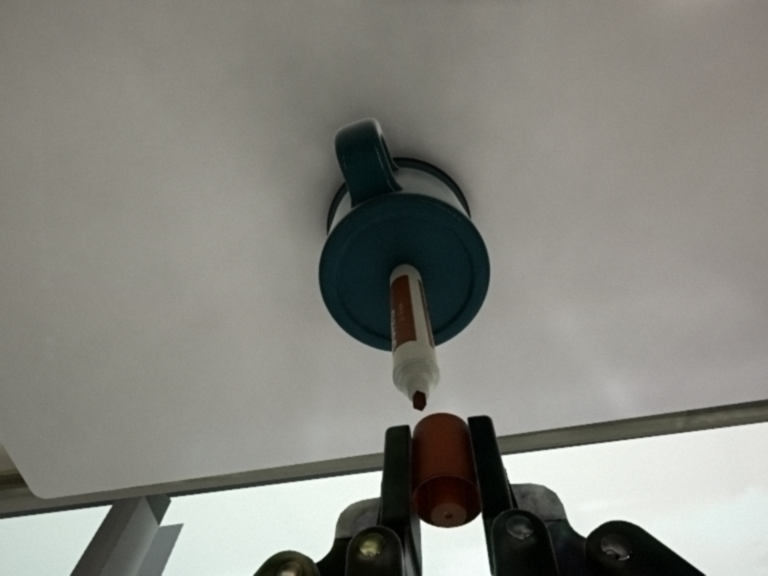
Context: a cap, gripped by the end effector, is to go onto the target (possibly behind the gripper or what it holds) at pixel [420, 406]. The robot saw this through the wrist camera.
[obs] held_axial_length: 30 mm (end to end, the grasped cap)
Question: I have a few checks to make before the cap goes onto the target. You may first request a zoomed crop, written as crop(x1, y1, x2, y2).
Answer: crop(370, 370, 540, 540)
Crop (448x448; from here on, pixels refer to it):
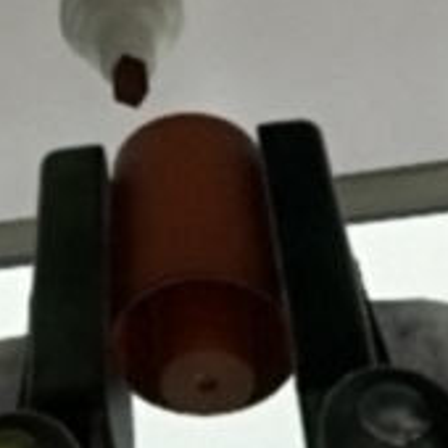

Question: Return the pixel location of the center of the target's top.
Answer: [132, 95]

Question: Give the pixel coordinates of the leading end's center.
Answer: [189, 173]

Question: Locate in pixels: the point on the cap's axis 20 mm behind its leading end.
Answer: [199, 303]

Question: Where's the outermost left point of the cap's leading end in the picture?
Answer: [112, 180]

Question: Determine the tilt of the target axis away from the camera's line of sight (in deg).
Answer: 38

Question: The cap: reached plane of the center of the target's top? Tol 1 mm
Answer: No

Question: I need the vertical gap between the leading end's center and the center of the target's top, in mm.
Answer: 15.9

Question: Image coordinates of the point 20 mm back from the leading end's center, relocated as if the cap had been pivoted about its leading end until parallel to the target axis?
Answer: [210, 304]

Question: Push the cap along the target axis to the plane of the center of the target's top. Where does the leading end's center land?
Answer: [175, 89]

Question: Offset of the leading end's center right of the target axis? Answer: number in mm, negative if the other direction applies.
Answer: +5.6

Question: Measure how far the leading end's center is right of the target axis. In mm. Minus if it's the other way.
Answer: +5.6

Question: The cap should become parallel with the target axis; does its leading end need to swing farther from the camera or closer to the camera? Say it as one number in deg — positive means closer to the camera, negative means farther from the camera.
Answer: +1

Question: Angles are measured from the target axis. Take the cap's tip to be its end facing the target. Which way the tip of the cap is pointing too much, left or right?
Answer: It points too much to the right.

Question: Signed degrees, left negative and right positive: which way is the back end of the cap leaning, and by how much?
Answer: -3°
